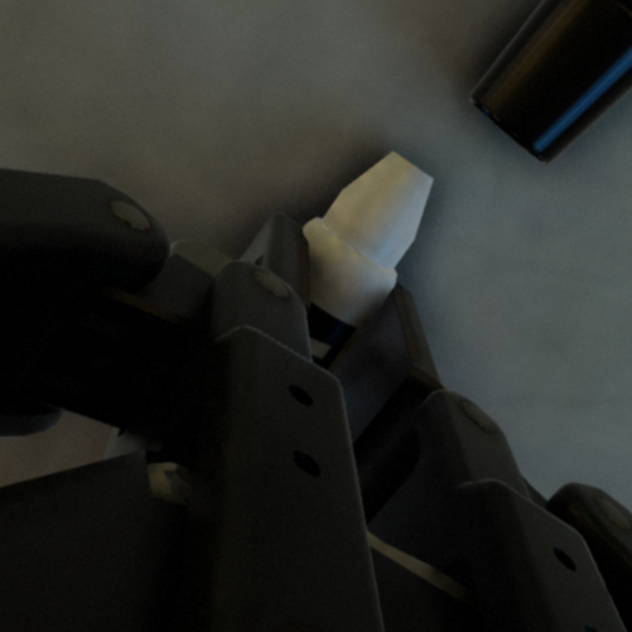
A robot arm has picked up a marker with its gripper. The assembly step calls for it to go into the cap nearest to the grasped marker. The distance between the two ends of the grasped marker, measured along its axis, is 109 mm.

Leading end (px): (413, 164)
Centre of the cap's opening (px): (507, 131)
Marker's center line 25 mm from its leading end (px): (326, 287)
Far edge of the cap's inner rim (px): (504, 132)
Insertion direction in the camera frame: [0.64, -0.74, -0.20]
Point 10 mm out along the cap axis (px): (463, 178)
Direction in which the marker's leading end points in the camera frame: [0.56, -0.82, -0.14]
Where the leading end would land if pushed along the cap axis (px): (471, 100)
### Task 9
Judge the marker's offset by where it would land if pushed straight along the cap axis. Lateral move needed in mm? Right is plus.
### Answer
8 mm
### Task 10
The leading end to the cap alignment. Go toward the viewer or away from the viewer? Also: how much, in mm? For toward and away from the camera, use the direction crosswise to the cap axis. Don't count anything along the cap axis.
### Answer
Hard to tell from this view: somewhere between 9 mm toward and 5 mm away. A closer look or another angle would help.
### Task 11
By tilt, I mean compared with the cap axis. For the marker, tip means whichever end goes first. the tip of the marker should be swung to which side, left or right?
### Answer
right
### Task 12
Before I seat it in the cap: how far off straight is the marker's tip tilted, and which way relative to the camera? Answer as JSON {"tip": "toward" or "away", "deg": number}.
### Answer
{"tip": "away", "deg": 3}
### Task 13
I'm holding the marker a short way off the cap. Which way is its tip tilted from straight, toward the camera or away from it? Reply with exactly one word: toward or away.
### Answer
away
